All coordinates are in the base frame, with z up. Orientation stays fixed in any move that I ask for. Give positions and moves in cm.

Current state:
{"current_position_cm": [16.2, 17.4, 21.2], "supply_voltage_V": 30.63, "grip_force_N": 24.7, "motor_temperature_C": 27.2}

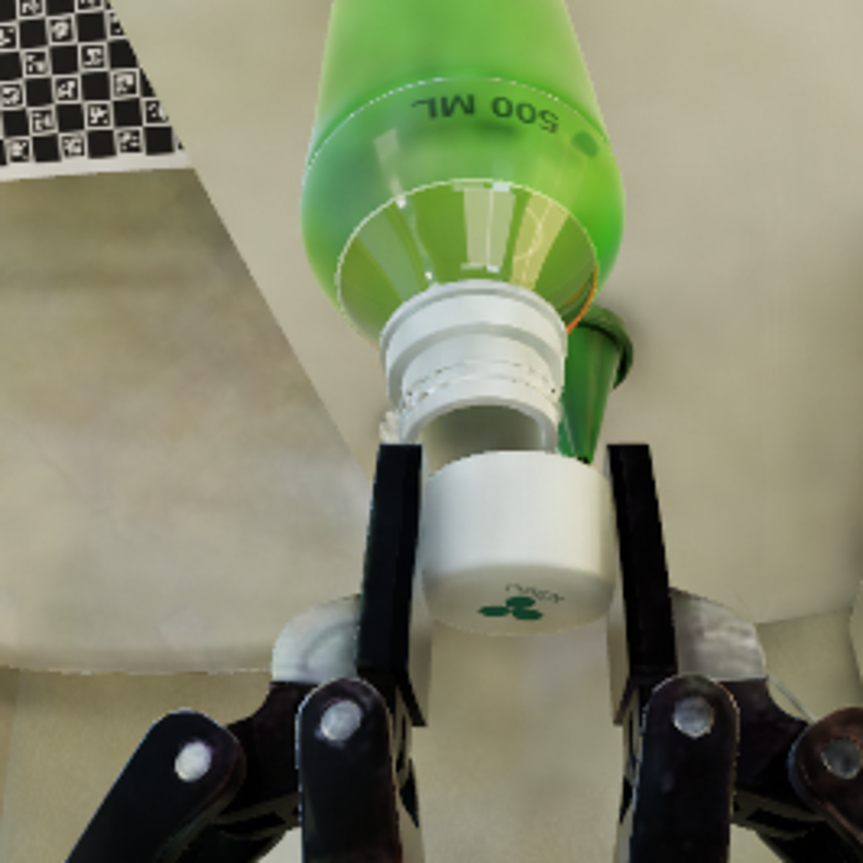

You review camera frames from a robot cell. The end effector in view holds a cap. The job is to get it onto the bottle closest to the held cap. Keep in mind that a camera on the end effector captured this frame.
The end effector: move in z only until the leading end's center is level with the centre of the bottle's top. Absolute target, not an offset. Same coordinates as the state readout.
[16.2, 17.4, 20.2]
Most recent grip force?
24.7 N
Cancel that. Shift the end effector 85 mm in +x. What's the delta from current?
[8.5, 0.0, 0.0]
